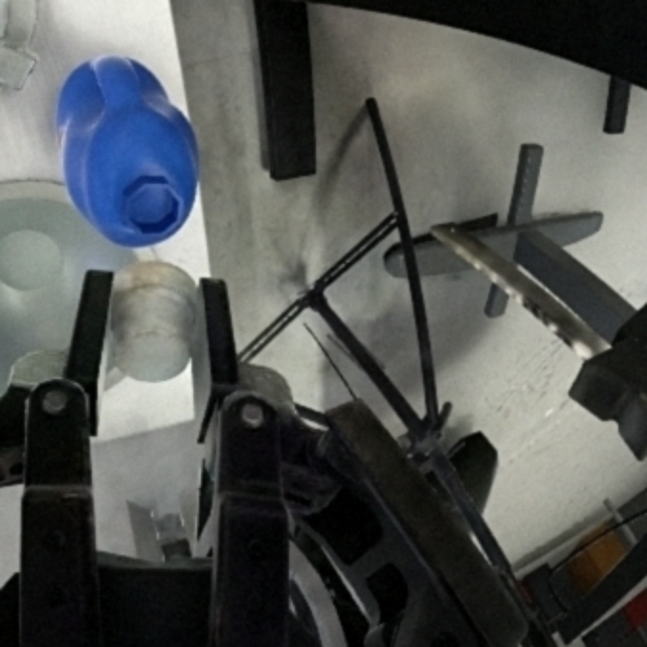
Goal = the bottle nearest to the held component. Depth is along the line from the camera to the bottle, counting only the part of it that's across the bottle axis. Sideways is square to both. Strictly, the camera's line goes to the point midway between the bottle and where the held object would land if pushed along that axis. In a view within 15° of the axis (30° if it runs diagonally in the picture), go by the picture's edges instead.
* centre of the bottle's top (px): (154, 211)
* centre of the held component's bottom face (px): (153, 295)
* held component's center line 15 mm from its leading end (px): (151, 333)
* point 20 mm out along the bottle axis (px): (168, 238)
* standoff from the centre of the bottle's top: 33 mm
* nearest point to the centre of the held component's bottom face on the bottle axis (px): (179, 260)
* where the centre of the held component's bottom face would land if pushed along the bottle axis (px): (133, 241)

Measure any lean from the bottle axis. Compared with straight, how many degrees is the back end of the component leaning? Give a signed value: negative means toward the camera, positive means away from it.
+3.5°

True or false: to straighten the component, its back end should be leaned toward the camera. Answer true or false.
true

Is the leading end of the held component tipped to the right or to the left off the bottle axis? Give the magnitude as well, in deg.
14.4 degrees right

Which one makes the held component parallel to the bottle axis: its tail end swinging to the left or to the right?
right

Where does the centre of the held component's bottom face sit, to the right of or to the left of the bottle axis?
left

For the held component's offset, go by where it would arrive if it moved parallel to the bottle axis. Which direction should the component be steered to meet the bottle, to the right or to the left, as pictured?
It should be steered to the right.

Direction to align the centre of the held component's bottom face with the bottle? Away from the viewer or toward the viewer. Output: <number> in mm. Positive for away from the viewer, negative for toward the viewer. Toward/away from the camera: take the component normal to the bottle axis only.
-7
